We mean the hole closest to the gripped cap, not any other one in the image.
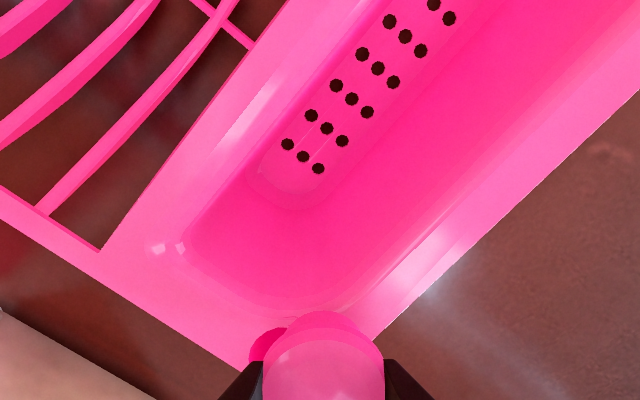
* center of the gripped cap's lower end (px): [323, 349]
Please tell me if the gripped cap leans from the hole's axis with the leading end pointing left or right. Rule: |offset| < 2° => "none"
none
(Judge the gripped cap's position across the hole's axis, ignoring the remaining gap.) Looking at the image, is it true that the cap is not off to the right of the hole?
No
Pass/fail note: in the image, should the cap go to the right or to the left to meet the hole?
To the left
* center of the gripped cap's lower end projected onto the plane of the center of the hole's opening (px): [322, 334]
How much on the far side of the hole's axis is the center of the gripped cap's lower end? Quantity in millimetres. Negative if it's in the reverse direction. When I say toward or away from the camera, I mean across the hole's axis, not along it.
-9.0
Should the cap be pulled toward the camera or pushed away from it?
pushed
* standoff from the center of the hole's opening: 6.4 mm
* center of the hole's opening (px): [291, 360]
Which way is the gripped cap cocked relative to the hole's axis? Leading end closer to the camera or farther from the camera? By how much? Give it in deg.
farther, 10°
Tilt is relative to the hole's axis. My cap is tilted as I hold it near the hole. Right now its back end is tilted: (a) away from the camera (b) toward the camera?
b
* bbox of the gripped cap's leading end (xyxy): [280, 310, 365, 387]
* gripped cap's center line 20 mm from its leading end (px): [323, 396]
